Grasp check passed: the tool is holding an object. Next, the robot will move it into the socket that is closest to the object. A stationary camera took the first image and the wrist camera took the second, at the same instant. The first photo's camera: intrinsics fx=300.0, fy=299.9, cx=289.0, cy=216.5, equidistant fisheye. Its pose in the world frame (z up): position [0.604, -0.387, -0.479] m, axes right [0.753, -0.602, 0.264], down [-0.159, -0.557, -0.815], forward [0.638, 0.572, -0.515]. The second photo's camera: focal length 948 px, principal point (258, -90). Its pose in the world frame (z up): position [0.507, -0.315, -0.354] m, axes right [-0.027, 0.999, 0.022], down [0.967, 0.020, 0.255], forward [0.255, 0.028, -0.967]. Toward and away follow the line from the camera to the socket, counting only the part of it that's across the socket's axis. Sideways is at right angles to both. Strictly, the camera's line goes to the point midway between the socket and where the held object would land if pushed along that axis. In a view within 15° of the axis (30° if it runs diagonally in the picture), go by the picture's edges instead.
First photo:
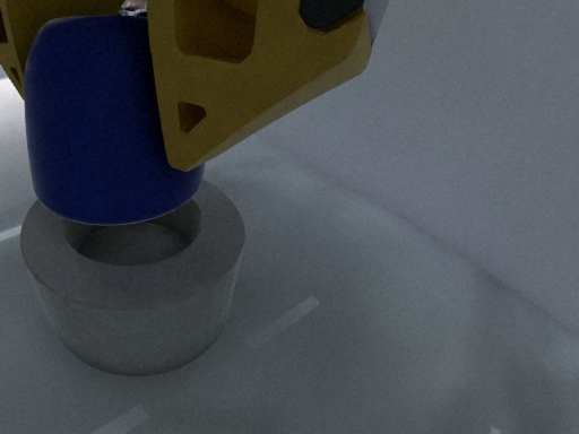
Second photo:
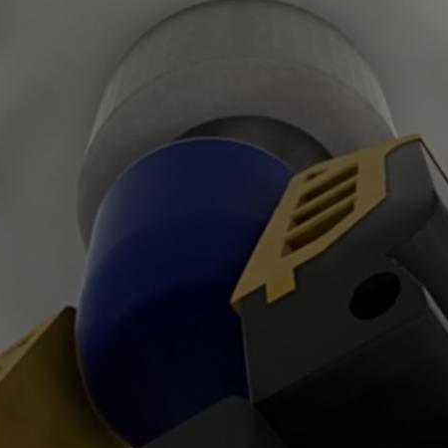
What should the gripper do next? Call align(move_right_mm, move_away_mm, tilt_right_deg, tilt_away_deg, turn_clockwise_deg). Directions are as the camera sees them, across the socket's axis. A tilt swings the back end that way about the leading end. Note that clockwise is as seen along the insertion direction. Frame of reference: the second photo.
align(7.4, 5.1, -2, 0, 0)
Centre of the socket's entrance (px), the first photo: (131, 213)
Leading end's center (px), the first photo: (118, 178)
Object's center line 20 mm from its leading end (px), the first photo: (119, 99)
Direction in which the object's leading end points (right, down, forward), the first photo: [-0.24, 0.83, 0.50]
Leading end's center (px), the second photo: (208, 234)
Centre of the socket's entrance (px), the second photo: (244, 210)
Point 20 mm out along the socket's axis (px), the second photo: (245, 268)
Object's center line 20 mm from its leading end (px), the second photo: (207, 301)
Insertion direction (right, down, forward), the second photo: [-0.02, -0.26, 0.97]
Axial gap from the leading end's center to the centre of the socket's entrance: 17 mm
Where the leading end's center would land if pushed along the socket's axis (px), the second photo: (210, 188)
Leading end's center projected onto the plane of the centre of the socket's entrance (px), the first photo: (120, 231)
